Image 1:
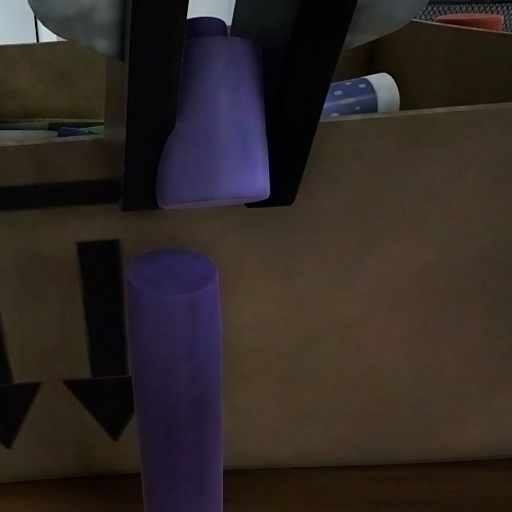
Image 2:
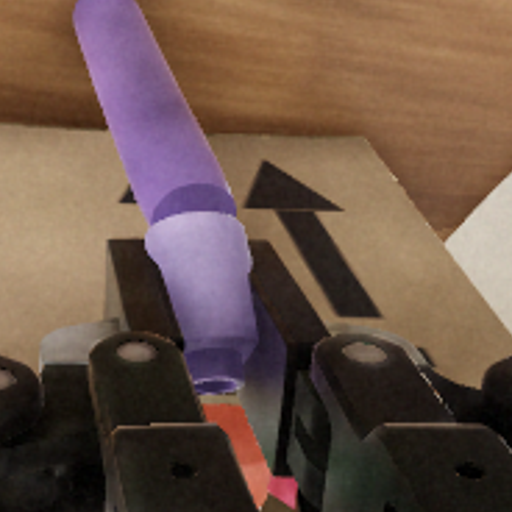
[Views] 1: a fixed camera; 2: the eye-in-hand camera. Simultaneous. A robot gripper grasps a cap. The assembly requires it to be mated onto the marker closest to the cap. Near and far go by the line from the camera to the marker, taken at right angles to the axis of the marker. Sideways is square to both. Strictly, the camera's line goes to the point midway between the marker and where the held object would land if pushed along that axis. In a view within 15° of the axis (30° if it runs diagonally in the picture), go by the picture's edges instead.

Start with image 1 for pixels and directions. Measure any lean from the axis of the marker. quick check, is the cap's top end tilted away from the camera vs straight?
yes

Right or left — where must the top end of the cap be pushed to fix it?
It must be pushed to the right.

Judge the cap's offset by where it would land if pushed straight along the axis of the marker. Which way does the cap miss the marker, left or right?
right

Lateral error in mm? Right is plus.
6.5 mm

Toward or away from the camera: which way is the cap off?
Toward the camera

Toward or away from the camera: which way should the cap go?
Away from the camera
